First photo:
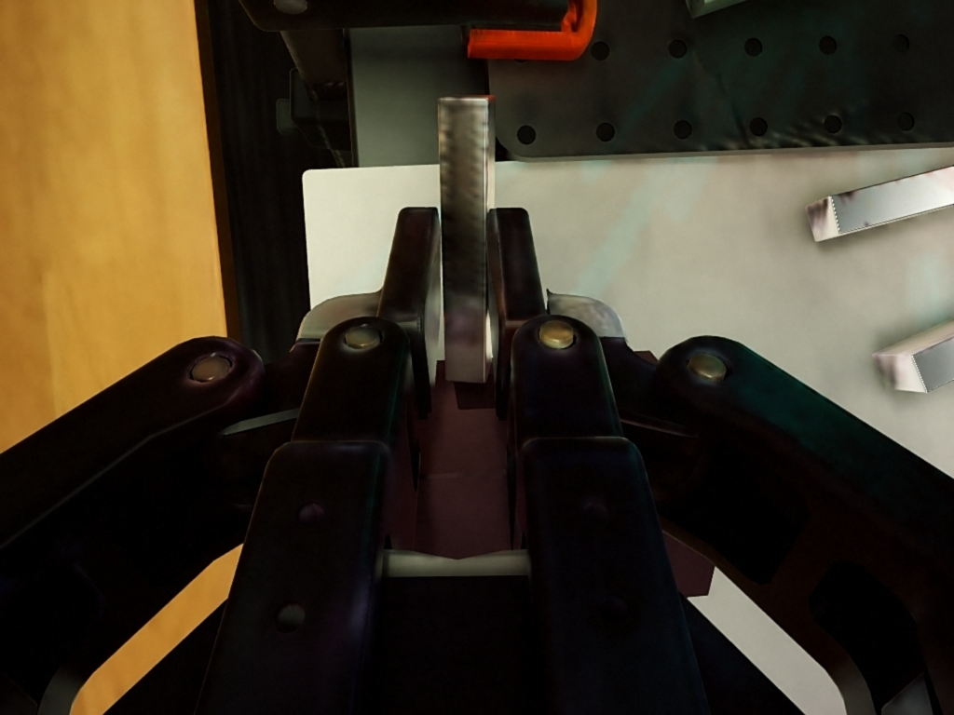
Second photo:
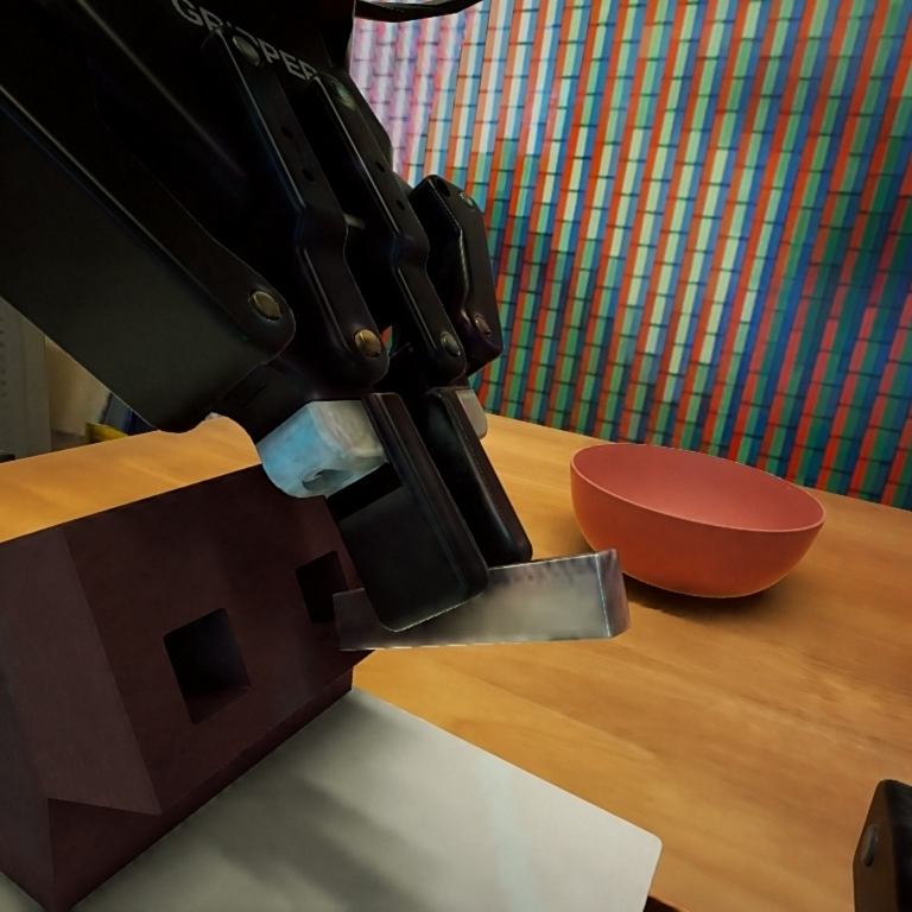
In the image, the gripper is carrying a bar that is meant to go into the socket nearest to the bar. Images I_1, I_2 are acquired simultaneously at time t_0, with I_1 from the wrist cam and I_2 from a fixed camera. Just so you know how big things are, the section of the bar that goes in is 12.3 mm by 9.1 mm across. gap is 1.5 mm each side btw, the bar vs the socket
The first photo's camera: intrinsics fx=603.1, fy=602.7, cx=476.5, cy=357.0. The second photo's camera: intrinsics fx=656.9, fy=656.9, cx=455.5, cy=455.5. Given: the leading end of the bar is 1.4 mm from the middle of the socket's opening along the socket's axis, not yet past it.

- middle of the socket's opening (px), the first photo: (482, 390)
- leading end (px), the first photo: (469, 372)
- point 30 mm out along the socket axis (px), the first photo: (484, 256)
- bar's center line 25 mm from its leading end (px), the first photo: (468, 265)
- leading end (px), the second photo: (349, 618)
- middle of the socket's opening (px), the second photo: (327, 594)
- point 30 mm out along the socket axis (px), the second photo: (448, 578)
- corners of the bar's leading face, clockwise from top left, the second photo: (329, 594), (361, 587), (368, 642), (337, 652)
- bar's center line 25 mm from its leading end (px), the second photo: (449, 608)
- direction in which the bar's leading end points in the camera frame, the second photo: [-0.81, 0.21, 0.55]
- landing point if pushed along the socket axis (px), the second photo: (344, 619)
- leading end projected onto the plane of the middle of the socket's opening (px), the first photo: (469, 377)
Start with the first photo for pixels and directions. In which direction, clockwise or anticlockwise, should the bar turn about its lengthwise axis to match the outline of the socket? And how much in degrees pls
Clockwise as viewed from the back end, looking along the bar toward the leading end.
13.9 degrees anticlockwise
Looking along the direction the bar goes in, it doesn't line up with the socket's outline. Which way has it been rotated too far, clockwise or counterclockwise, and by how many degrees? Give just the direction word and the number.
clockwise 13.9
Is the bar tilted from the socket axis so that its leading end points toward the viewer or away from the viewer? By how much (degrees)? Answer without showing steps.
0.1 degrees toward
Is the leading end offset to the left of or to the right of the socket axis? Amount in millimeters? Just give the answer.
3.1 mm left
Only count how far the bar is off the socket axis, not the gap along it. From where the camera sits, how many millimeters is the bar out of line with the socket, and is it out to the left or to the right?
3.1 mm, to the left
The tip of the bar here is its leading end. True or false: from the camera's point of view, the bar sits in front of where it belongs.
False
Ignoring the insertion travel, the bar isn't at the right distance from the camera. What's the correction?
Bring it closer to the camera.
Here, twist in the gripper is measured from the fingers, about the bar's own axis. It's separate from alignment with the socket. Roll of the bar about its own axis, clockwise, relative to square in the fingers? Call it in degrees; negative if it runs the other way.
7.8
